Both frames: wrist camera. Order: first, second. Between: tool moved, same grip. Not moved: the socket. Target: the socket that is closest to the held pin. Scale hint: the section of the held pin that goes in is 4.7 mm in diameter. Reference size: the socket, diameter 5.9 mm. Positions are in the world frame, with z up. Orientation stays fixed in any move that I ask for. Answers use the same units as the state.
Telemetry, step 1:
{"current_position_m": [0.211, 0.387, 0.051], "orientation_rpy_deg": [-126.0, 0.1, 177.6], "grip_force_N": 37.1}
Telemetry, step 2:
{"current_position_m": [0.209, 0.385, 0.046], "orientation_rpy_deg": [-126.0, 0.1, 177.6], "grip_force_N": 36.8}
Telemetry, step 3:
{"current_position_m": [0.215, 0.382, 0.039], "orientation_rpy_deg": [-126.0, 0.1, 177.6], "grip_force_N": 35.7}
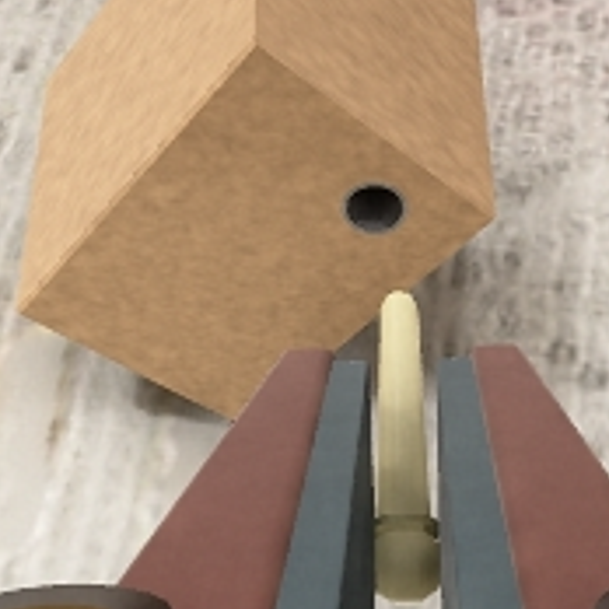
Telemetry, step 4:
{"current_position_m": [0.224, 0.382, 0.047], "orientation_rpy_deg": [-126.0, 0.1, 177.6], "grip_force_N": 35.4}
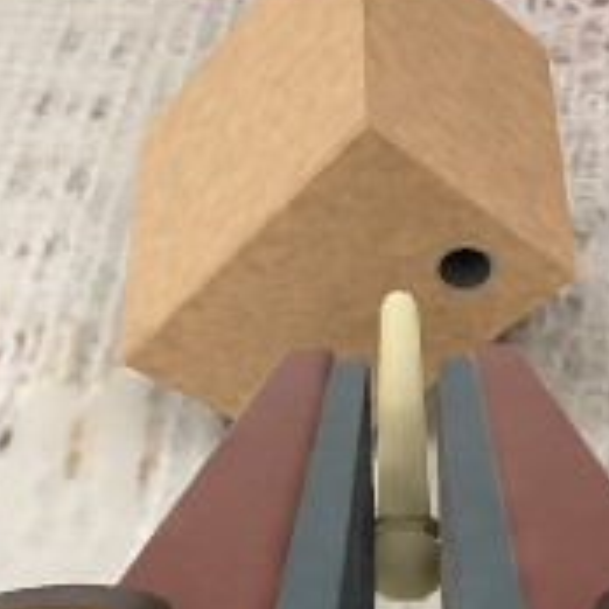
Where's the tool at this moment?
[0.224, 0.382, 0.047]
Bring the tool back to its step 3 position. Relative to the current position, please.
[-0.009, 0.000, -0.008]
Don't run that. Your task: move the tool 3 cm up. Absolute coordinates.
[0.224, 0.382, 0.077]
